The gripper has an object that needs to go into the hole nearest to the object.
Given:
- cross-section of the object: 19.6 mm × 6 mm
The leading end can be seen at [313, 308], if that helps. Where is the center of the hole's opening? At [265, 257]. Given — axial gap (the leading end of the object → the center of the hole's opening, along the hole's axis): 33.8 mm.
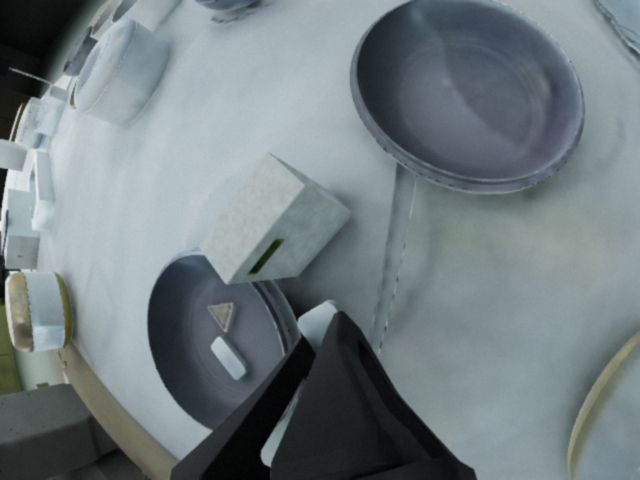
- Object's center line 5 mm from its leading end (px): [319, 318]
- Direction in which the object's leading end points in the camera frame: [-0.53, -0.83, 0.16]
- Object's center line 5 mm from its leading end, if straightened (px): [321, 317]
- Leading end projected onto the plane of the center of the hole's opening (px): [264, 253]
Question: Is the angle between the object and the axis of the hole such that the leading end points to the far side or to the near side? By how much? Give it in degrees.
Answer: 11° to the near side
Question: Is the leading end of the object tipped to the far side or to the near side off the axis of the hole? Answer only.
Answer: Near side
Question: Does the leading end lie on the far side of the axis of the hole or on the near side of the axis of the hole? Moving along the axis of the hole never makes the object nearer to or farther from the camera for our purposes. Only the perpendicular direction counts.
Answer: Near side
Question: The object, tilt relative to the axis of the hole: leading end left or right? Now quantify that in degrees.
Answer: 11° right
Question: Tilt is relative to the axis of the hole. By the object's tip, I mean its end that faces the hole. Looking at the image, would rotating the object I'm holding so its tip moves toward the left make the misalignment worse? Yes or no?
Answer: No
